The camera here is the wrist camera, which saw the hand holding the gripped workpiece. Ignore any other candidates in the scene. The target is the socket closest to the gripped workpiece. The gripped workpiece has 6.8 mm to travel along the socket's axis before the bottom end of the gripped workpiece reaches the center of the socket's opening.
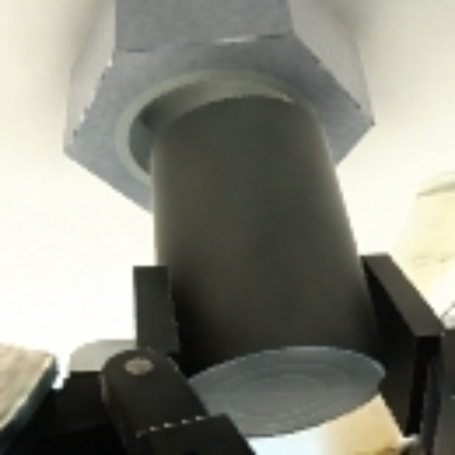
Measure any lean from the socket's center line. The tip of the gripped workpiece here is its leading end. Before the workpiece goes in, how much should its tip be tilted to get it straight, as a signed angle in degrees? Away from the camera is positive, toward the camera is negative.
-2.3°
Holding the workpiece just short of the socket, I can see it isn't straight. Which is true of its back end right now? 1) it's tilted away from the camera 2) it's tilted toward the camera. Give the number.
2
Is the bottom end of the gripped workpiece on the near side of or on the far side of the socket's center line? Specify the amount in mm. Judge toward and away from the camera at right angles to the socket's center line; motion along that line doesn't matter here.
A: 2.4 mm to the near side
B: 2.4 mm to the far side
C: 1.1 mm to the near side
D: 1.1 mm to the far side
A
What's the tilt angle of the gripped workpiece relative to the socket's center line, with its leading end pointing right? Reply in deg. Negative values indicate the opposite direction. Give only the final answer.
-4.3
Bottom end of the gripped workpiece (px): (238, 155)
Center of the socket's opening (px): (218, 140)
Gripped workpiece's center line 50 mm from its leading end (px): (269, 344)
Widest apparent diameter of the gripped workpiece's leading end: 178 px
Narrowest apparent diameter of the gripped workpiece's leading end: 114 px
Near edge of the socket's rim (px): (212, 79)
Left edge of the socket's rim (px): (128, 147)
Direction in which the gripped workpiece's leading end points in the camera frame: [-0.04, -0.72, 0.69]
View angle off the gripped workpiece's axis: 50.6 degrees
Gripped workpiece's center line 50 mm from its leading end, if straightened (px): (251, 350)
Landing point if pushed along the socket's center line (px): (236, 133)
